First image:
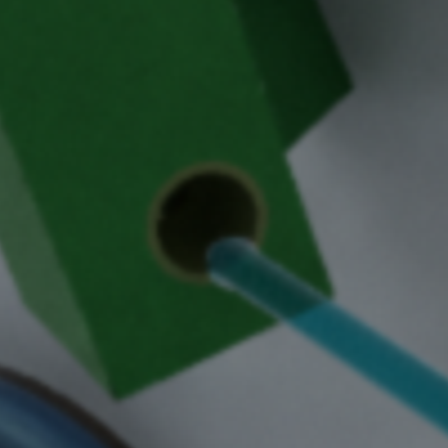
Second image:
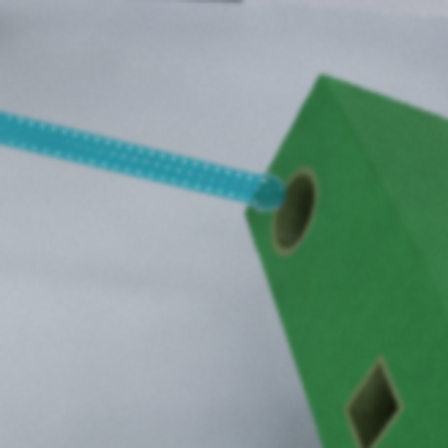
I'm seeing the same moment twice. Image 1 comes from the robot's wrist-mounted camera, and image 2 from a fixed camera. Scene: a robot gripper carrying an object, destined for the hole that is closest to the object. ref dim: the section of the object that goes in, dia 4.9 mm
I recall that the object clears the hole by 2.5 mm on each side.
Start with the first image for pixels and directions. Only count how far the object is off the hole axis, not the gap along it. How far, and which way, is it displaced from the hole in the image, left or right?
1 mm right

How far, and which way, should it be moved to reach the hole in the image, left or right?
1 mm left

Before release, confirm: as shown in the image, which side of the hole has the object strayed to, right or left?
Right

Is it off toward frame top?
No

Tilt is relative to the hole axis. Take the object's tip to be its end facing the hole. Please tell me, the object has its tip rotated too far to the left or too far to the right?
Too far to the left.
